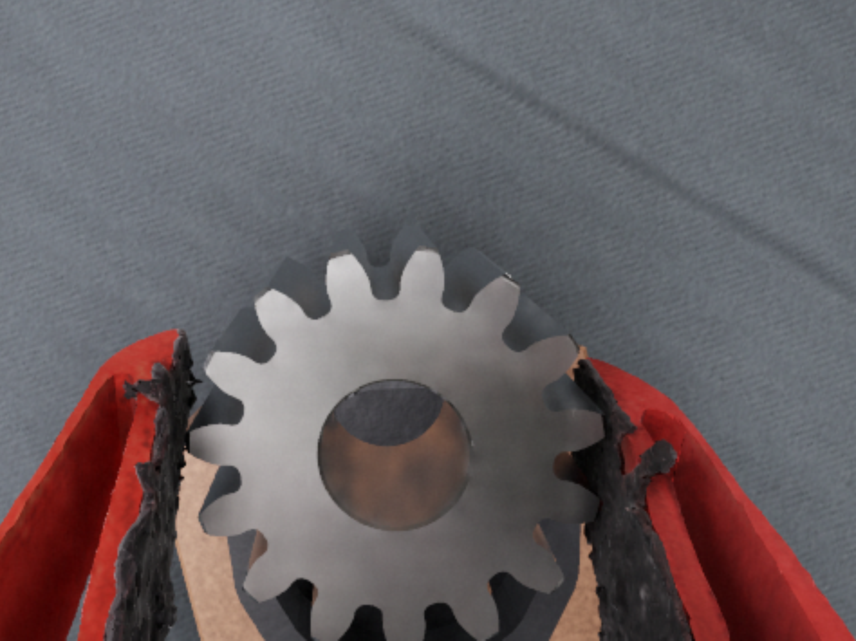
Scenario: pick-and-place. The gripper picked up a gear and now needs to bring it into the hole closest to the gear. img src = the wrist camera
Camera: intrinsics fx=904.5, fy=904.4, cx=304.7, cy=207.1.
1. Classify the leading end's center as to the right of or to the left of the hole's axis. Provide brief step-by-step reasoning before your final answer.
Leading end at (386, 388), hole at (403, 532)
Gap along the axis ≈ 24.0 mm
Pushed straight in, it lands at (376, 361)
Its miss has a component of 25.9 px to the left
Scale that way ≈ 6.49 px/mm
Offset = 25.9 / 6.49 = 4.0 mm
Answer: Left

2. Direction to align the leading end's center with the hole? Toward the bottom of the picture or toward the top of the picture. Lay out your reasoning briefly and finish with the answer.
Leading end at (386, 388), hole at (403, 532)
Gap along the axis ≈ 24.0 mm
Pushed straight in, it lands at (376, 361)
Its miss has a component of 170.3 px toward the top of the picture
Scale that way ≈ 6.52 px/mm
Offset = 170.3 / 6.52 = 26.1 mm
Answer: Down

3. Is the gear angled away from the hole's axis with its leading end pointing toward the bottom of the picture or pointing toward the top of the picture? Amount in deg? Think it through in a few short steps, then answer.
Leading end at (386, 388)
20 mm back along its center line: (392, 437)
If it were straight, that would be at (397, 420)
The difference has a component of 17.9 px toward the bottom of the picture
At about 9.46 px/mm, that's 17.9 / 9.46 = 1.9 mm
Its rear end leans asin(1.9 / 20) = 5° that way, so its leading end points toward the top of the picture
Answer: 5 degrees up
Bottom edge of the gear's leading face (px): (385, 549)
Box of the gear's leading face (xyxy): [222, 225, 551, 549]
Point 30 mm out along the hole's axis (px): (422, 614)
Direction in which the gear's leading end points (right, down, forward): [0.06, -0.06, 1.00]
